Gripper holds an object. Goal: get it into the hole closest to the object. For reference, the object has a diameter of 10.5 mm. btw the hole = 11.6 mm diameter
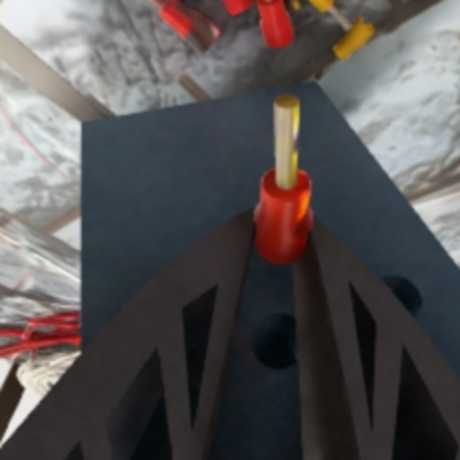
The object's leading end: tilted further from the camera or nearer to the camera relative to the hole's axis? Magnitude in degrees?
0 deg

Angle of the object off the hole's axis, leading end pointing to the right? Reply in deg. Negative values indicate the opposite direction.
-1

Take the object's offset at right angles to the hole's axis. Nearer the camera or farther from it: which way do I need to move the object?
Nearer the camera.

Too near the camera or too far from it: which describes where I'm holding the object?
Too far from it.
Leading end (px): [281, 241]
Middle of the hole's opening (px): [278, 339]
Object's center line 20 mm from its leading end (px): [287, 167]
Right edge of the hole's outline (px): [306, 340]
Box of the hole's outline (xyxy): [251, 313, 306, 369]
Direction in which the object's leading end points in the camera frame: [-0.05, 0.72, 0.69]
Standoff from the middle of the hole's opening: 21.5 mm
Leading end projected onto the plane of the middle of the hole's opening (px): [279, 296]
